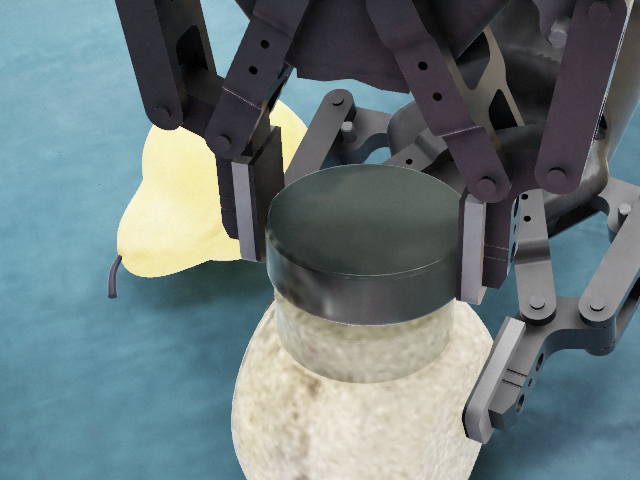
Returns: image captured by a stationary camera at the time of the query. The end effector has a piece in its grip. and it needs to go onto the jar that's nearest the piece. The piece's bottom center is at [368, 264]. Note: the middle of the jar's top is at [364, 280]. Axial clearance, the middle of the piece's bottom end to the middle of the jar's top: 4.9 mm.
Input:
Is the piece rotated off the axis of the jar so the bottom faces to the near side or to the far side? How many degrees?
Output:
near side, 5 degrees
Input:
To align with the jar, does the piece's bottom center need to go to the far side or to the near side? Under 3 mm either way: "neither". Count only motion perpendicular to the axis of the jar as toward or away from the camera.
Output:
neither
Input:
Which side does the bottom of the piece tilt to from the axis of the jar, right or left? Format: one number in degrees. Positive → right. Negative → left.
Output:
-1
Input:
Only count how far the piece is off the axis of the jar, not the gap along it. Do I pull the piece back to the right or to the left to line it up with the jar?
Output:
left
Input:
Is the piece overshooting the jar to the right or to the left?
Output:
right
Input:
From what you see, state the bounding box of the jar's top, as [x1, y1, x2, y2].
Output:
[273, 223, 455, 343]
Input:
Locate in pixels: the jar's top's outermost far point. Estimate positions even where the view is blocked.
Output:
[364, 223]
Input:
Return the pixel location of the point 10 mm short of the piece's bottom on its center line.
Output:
[368, 237]
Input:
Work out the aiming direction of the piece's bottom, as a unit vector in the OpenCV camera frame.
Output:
[0.01, 0.82, 0.57]
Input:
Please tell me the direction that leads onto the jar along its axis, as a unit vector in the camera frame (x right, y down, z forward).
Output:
[0.03, 0.77, 0.63]
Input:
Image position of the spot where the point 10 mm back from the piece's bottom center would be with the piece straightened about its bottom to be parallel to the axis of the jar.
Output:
[367, 239]
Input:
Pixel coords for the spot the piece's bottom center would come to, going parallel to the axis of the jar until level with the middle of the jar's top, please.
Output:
[368, 277]
